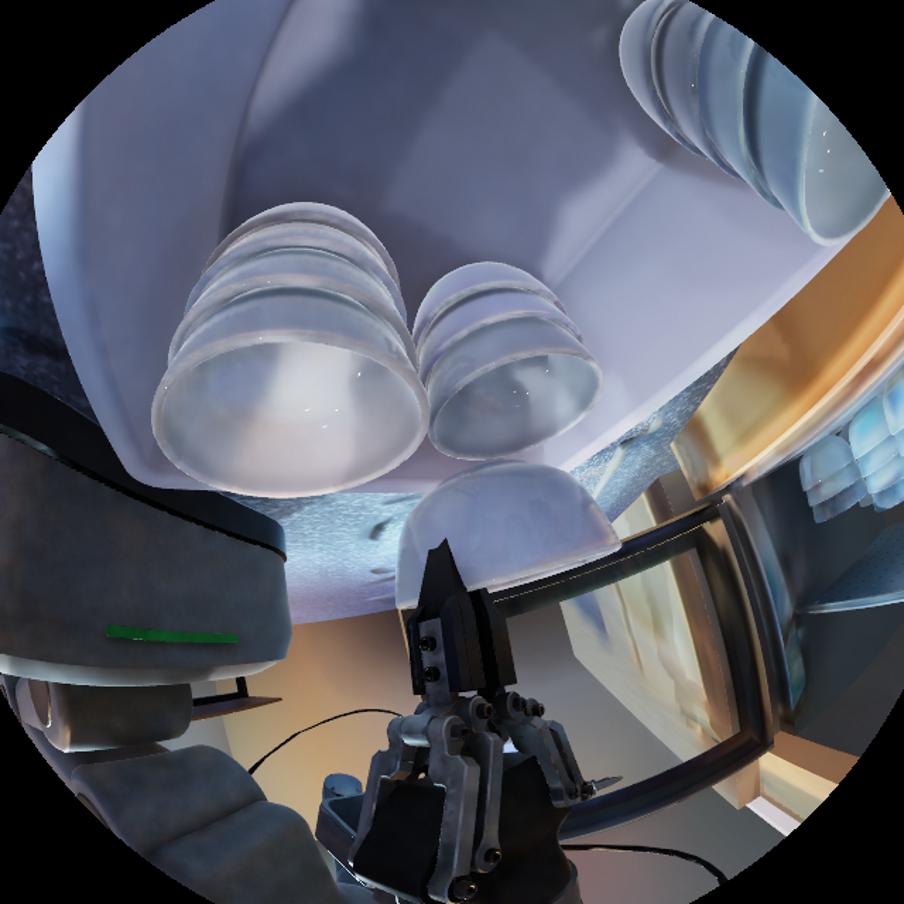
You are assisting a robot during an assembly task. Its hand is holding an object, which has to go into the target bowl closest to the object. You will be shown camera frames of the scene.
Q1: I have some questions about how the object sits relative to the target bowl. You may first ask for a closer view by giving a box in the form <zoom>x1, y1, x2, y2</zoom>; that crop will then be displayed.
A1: <zoom>160, 230, 620, 690</zoom>
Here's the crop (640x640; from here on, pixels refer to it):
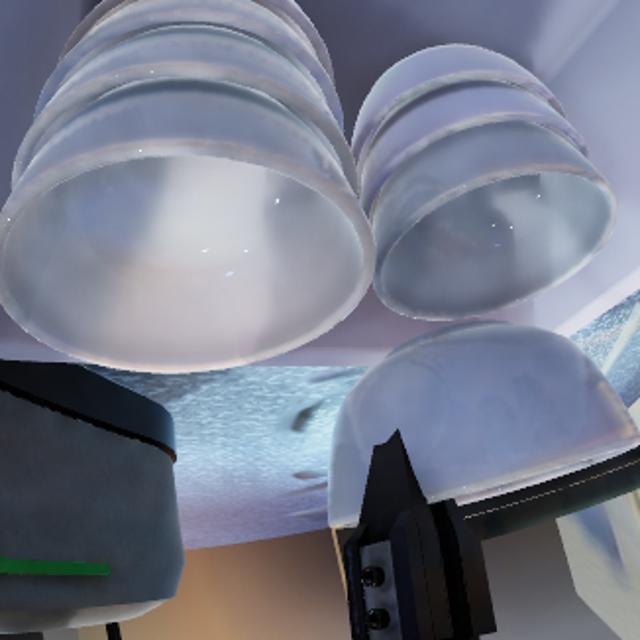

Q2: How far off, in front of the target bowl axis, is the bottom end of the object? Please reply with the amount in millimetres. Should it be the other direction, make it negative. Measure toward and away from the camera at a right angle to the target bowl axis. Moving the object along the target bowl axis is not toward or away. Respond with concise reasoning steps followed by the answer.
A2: Leading end at (450, 353), target bowl at (501, 257)
Gap along the axis ≈ 38.3 mm
Pushed straight in, it lands at (426, 269)
Its miss has a component of 13.7 px toward the viewer
Scale that way ≈ 1.16 px/mm
Offset = 13.7 / 1.16 = 11.8 mm
Answer: 11.8
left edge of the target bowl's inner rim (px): (387, 297)
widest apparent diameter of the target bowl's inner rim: 243 px
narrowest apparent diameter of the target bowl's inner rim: 121 px
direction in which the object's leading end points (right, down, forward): [-0.22, -0.88, 0.42]
